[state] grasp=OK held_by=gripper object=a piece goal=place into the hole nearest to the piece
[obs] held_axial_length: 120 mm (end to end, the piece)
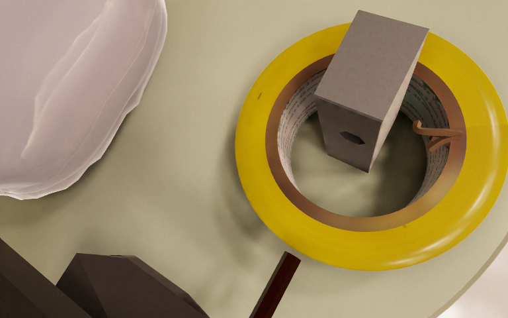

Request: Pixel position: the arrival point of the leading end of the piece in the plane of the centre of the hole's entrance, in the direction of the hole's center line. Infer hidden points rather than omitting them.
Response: [352, 138]
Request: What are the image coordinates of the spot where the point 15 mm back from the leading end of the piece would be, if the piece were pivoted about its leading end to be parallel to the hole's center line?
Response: [275, 288]
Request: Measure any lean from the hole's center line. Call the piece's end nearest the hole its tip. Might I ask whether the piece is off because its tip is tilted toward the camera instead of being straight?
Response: No
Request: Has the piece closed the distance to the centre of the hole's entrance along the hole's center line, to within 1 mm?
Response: No
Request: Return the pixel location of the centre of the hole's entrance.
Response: [352, 138]
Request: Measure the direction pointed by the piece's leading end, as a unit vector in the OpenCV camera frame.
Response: [0.51, -0.83, 0.25]
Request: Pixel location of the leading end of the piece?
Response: [293, 255]
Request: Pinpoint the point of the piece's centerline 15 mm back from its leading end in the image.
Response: [275, 289]
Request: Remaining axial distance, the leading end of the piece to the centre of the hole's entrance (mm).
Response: 55 mm
